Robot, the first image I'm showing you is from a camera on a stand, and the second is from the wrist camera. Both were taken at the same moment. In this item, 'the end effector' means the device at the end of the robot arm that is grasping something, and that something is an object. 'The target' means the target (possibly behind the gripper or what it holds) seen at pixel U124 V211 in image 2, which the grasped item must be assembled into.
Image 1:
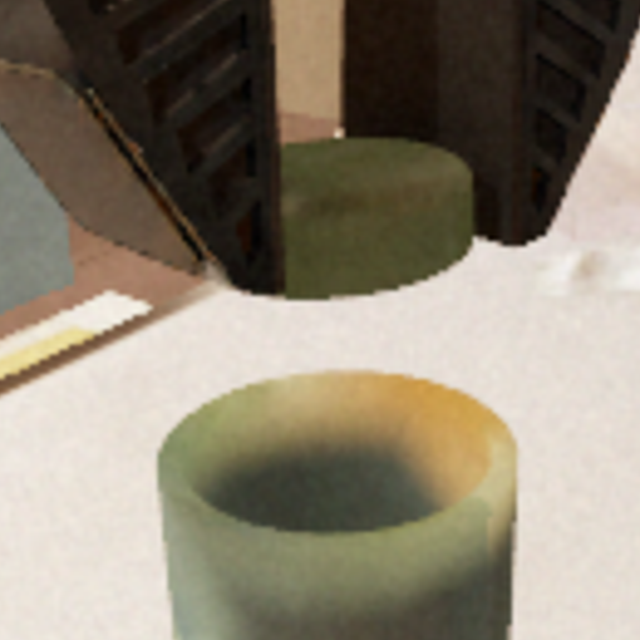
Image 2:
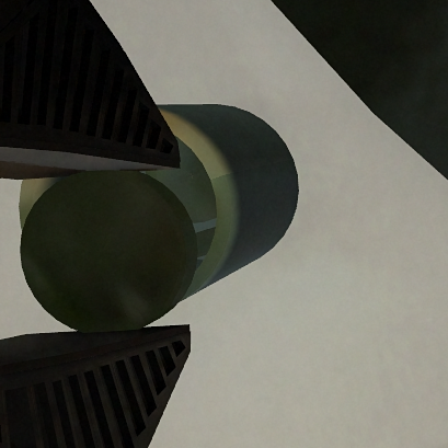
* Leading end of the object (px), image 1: [333, 247]
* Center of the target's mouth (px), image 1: [336, 448]
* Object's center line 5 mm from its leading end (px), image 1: [329, 196]
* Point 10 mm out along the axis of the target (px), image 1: [333, 363]
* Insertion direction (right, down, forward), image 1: [0.06, 0.95, 0.32]
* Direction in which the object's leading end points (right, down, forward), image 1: [0.10, 0.95, 0.29]
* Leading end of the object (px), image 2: [117, 248]
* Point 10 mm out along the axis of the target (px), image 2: [105, 216]
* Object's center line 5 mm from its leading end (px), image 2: [106, 252]
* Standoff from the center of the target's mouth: 25.7 mm
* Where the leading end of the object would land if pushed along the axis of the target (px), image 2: [164, 232]
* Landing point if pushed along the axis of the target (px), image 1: [341, 488]
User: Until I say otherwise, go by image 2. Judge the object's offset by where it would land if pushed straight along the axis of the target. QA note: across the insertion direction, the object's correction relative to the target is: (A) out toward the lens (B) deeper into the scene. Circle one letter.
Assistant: B
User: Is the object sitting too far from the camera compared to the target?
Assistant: No
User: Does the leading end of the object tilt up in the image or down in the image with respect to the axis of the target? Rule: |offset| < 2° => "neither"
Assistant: neither
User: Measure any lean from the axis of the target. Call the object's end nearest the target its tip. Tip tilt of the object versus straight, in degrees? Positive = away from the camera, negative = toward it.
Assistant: -2°
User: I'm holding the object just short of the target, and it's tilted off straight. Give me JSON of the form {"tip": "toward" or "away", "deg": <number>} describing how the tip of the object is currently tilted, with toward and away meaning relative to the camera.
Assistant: {"tip": "toward", "deg": 2}
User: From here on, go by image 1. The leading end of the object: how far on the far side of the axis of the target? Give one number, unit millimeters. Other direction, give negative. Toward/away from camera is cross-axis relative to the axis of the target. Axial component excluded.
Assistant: -8.0
